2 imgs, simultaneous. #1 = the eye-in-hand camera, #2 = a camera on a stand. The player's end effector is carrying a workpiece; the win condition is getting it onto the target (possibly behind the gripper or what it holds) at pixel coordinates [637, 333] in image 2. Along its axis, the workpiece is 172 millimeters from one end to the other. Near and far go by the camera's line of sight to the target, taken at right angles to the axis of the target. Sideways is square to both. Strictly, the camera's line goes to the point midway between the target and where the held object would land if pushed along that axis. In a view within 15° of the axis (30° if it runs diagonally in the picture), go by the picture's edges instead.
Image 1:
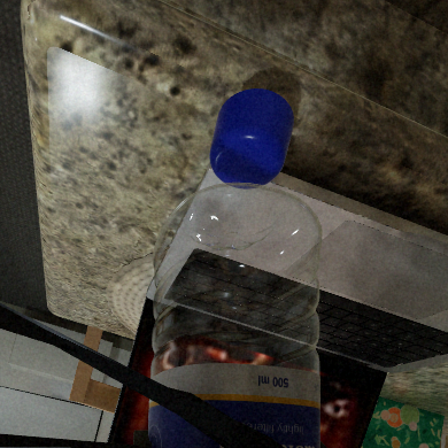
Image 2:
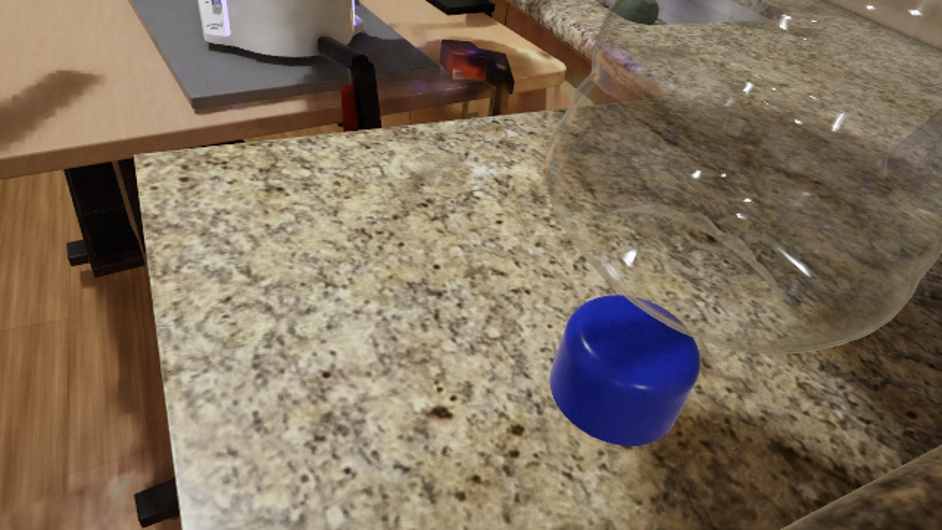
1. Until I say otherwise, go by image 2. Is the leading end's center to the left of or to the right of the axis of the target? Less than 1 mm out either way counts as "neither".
right
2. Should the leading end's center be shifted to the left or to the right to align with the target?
left
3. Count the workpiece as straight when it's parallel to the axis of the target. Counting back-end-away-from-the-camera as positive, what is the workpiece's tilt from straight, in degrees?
10 degrees
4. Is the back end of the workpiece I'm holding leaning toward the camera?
No.
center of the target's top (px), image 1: (244, 168)
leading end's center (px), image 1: (232, 222)
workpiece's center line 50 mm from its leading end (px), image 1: (229, 341)
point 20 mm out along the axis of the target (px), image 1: (233, 212)
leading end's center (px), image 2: (685, 264)
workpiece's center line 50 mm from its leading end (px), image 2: (843, 3)
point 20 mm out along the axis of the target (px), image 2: (667, 265)
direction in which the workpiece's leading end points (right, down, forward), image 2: [-0.30, 0.79, 0.53]
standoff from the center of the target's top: 22.2 mm
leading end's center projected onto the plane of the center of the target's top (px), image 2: (649, 340)
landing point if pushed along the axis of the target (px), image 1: (244, 173)
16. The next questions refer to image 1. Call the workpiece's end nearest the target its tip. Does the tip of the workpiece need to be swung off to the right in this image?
Yes.
